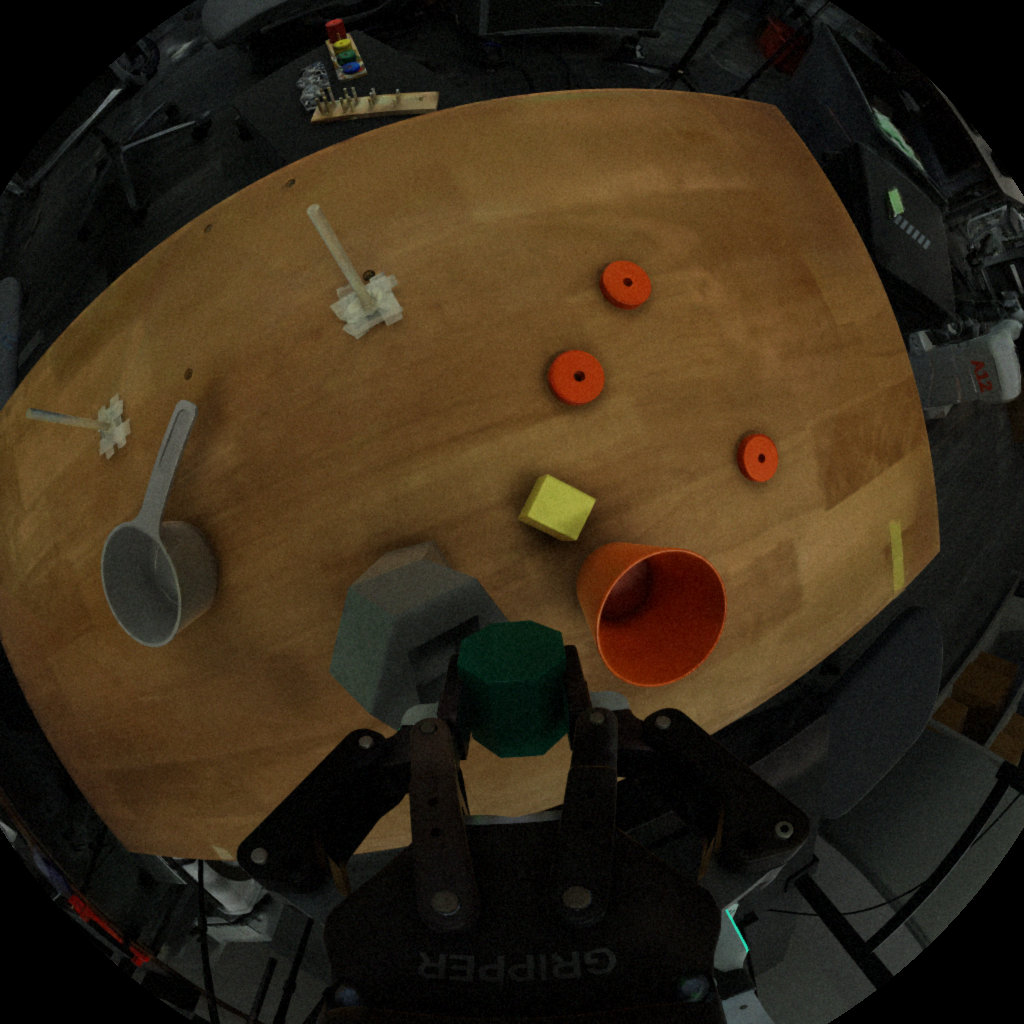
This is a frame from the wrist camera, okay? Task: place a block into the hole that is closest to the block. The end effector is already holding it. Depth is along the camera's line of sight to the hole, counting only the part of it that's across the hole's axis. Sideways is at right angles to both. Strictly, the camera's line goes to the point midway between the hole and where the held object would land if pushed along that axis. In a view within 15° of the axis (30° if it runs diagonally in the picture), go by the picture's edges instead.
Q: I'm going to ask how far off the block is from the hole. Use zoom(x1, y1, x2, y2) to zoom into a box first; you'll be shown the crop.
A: zoom(330, 460, 630, 760)
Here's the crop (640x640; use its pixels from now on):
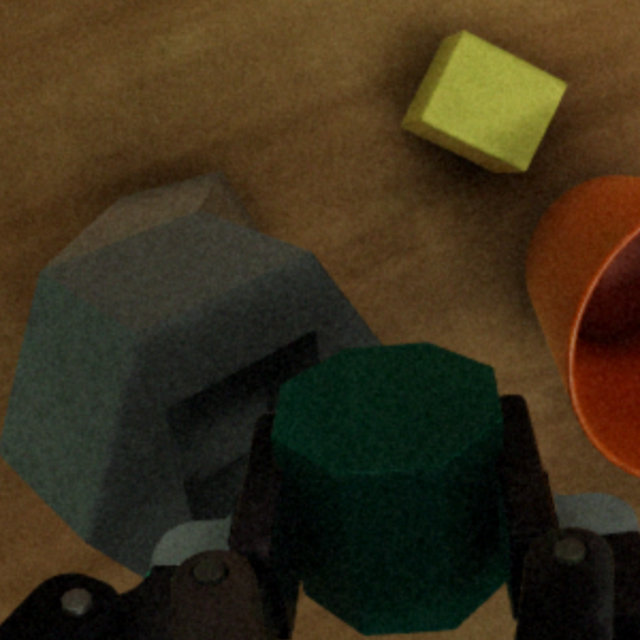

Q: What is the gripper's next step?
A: Shift the block 6.5 mm toward the bottom of the picture and 8.2 mm away from the viewer. Then guide it straight in.

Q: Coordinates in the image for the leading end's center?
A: (326, 448)

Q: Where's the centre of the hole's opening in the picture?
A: (258, 445)

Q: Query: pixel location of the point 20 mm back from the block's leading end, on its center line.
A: (403, 489)

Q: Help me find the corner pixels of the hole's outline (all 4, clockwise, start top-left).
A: (164, 409), (315, 329), (334, 473), (202, 559)

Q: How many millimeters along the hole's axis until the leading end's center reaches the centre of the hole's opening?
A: 22.4 mm

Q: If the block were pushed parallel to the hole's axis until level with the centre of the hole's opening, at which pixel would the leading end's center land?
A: (251, 406)

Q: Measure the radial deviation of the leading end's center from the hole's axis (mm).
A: 10.5
